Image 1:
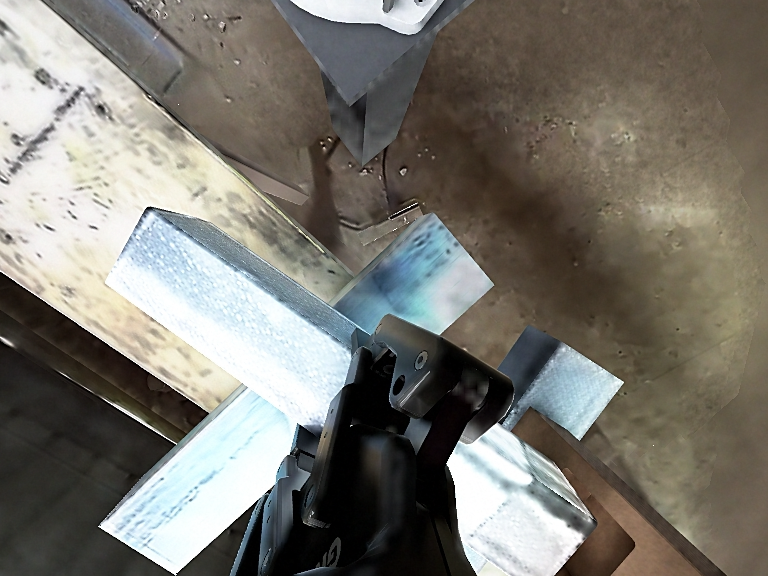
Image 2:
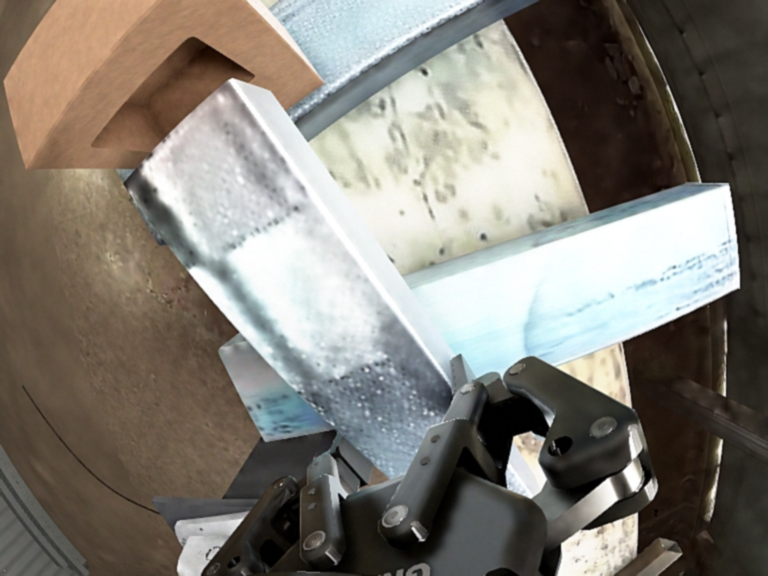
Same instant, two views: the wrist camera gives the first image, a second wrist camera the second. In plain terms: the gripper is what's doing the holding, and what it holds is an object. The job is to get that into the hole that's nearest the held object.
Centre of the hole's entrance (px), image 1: x=568, y=533
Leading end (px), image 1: x=544, y=519
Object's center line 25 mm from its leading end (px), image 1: x=509, y=495
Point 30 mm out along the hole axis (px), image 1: x=531, y=513
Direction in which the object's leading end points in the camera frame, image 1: [0.82, 0.57, -0.04]
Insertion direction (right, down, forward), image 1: [0.82, 0.54, 0.18]
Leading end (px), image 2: x=200, y=130
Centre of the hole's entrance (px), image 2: x=176, y=105
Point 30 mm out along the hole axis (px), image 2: x=210, y=164
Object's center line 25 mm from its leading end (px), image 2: x=237, y=181
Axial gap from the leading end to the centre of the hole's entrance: 14.5 mm
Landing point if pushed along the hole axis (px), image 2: x=185, y=103
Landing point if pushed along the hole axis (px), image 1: x=561, y=528
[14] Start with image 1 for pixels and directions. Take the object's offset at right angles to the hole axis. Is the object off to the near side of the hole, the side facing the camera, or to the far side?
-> far
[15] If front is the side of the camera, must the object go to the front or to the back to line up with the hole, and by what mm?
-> To the front, 4.5 mm.
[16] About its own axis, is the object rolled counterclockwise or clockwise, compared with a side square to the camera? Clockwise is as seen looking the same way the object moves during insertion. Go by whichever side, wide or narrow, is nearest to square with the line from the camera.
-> Clockwise
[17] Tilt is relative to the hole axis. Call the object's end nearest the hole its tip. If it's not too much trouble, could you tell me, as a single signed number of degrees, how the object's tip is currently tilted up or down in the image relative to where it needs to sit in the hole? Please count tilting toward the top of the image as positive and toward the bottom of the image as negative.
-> -6°
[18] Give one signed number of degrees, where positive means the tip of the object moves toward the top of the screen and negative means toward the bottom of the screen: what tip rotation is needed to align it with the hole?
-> 6
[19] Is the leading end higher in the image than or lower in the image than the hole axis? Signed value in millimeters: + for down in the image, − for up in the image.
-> -0.4
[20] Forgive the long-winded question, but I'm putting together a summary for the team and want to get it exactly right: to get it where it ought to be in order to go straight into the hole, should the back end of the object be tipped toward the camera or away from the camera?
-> Toward
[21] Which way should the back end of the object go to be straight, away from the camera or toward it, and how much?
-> Toward the camera, 11 degrees.
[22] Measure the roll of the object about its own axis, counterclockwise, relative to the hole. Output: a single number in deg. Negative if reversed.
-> -1
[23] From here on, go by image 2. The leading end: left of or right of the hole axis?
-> Right
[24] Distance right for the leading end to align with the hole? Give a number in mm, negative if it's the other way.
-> -3.4
